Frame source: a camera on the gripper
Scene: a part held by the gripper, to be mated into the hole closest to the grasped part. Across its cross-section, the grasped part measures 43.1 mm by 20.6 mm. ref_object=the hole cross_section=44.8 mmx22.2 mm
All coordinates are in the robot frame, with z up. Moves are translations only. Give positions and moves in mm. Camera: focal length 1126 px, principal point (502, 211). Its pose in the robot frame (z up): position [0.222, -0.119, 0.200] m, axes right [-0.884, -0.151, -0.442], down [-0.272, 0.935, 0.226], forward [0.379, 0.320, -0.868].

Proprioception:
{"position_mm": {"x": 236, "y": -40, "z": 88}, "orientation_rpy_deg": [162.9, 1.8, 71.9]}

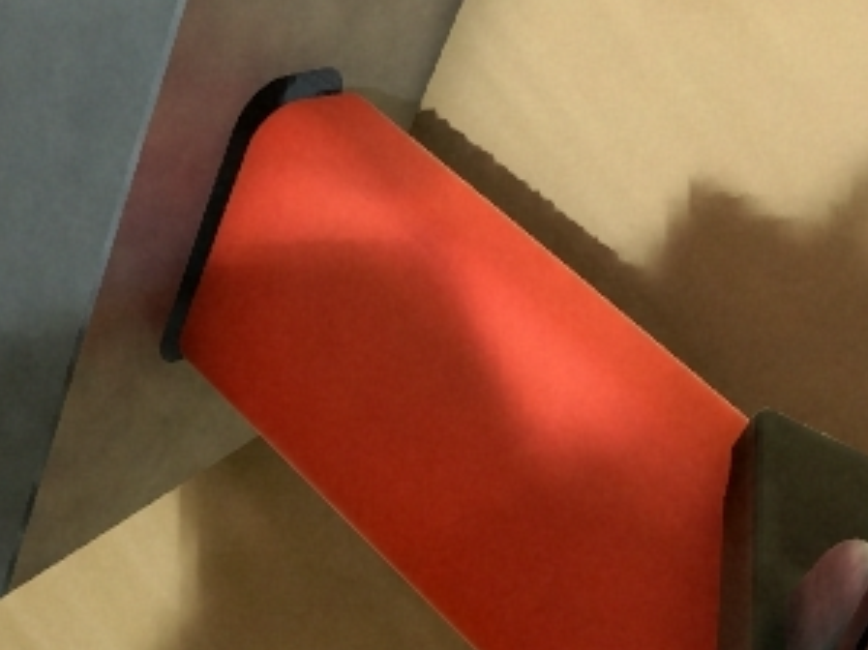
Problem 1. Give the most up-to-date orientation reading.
[162.9, 1.8, 71.9]
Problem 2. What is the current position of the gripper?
{"x": 236, "y": -40, "z": 88}
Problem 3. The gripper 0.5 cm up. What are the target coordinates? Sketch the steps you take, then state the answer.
Now at {"x": 236, "y": -40, "z": 88}
Move by {"x": 0, "y": 0, "z": 5}
x: 236 + 0 = 236
y: -40 + 0 = -40
z: 88 + 5 = 93
Final answer: {"x": 236, "y": -40, "z": 93}
